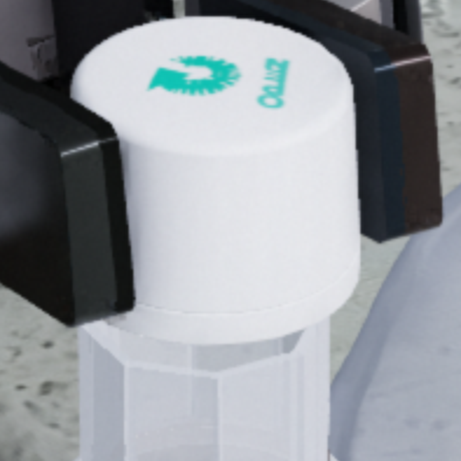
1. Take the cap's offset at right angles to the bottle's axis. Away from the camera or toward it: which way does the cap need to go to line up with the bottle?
away
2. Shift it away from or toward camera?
Away
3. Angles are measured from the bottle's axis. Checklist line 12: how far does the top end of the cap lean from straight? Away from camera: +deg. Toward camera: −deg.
-2°
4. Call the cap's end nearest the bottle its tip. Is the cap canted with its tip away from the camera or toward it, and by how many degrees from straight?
Tip away from the camera, 2°
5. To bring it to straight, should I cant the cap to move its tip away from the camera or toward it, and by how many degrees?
Tip toward the camera, 2°
